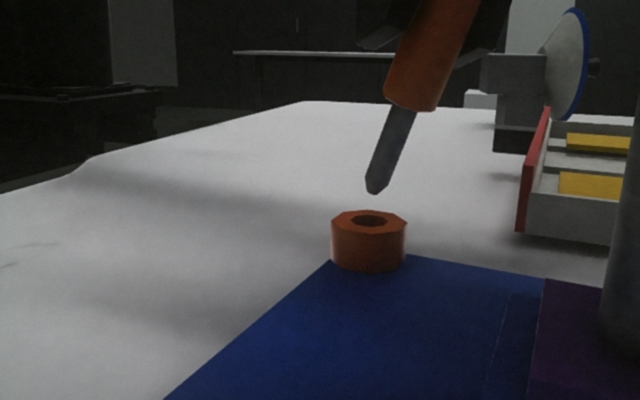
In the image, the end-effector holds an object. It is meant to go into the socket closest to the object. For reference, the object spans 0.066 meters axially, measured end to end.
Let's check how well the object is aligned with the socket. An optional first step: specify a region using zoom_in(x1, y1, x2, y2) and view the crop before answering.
zoom_in(260, 80, 450, 270)
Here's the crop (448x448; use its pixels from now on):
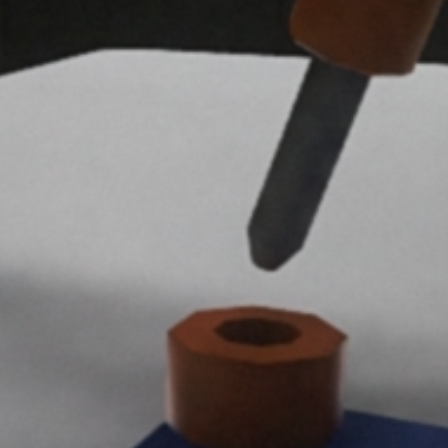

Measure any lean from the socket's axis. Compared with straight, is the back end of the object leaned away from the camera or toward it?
Toward the camera

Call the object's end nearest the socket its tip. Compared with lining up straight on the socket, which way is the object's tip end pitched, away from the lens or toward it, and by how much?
Away from the lens, 10°

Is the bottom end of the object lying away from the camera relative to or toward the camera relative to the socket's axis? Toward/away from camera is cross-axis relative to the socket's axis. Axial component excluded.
away

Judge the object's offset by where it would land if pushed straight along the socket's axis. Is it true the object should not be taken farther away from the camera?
Yes

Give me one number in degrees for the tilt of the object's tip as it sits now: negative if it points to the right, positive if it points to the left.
+17°

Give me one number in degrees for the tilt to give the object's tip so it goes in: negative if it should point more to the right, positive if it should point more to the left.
-17°
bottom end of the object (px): (263, 265)
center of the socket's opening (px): (257, 331)
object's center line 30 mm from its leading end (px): (355, 32)
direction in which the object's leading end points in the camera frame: [-0.29, 0.84, 0.45]
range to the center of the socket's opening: 14.9 cm
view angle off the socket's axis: 71°

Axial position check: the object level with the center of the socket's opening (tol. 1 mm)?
no
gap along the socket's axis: 7.5 mm
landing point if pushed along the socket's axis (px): (261, 324)
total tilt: 20°
